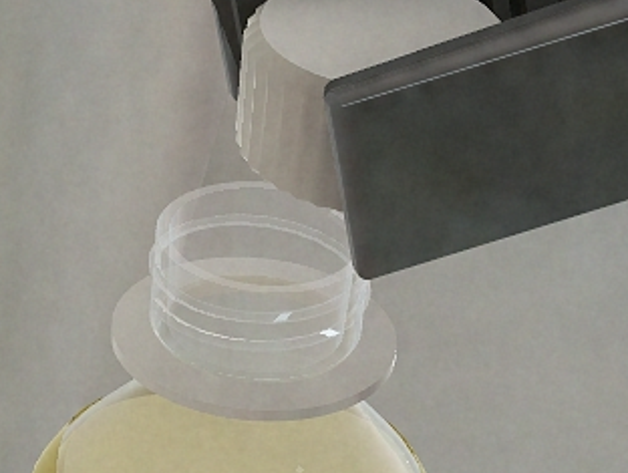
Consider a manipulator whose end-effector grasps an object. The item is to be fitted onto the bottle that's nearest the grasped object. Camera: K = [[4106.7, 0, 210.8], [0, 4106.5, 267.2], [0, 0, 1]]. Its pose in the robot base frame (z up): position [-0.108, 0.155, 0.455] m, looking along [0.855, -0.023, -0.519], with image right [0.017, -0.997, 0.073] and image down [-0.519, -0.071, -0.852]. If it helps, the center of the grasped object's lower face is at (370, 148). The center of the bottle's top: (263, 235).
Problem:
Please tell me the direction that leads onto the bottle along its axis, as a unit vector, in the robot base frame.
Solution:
[0.00, 0.00, -1.00]
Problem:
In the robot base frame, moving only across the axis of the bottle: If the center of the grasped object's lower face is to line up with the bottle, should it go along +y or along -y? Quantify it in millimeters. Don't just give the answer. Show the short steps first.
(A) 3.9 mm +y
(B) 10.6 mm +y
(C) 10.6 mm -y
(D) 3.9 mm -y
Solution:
Move right ≈ -11.2 mm, along [-0.05, -1.00, 0.00]
Move farther from the camera ≈ 12.9 mm, along [1.00, -0.05, 0.00]
y: -11.2 × -1.0 + 12.9 × -0.05 = 10.6 mm
Final answer: B
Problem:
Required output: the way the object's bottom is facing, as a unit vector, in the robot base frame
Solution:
[0.01, -0.01, -1.00]
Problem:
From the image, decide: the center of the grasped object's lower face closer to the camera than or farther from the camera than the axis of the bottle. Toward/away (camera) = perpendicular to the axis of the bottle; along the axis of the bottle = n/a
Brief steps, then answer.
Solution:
Bottom at (370, 148), bottle at (263, 235)
Gap along the axis ≈ 20.3 mm
Pushed straight on, it lands at (354, 302)
Its miss has a component of 57.6 px closer to the camera
Scale that way ≈ 4.47 px/mm
Offset = 57.6 / 4.47 = 12.9 mm
Final answer: closer
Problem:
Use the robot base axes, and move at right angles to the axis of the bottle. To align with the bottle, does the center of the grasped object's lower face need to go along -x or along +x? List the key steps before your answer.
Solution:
Move right ≈ -11.2 mm, along [-0.05, -1.00, 0.00]
Move farther from the camera ≈ 12.9 mm, along [1.00, -0.05, 0.00]
x: -11.2 × -0.05 + 12.9 × 1.0 = 13.5 mm
Final answer: +x
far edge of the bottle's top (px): (269, 182)
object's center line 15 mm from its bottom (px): (382, 30)
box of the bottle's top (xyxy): [156, 181, 370, 293]
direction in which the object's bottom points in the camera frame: [-0.06, 0.85, 0.52]
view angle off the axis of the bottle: 59°
